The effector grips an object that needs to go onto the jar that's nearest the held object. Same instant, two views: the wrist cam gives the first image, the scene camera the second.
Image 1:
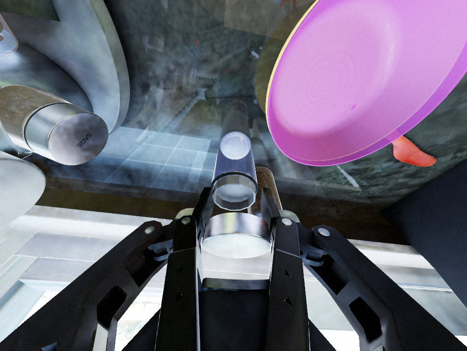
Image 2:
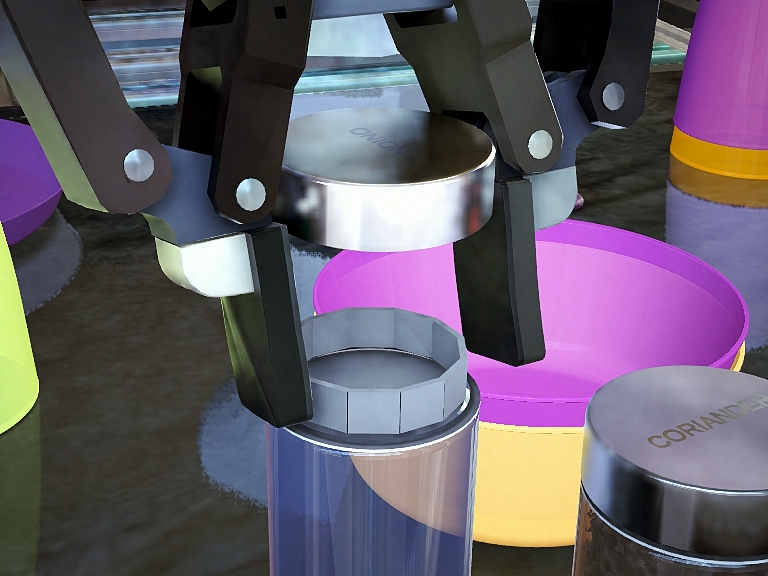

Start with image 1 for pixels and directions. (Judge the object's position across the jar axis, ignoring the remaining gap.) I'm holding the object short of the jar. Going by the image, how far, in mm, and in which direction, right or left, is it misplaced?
2.2 mm, right
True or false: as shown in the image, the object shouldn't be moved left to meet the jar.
False
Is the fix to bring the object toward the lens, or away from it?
Away from the lens, 3.0 mm.
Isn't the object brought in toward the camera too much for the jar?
Yes
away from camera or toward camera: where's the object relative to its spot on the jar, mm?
toward camera, 3.0 mm
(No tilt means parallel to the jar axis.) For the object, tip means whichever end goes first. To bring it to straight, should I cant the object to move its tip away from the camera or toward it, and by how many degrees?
Tip away from the camera, 1.7°
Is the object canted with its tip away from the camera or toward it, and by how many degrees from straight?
Tip toward the camera, 1.7°
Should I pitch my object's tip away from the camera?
Yes.
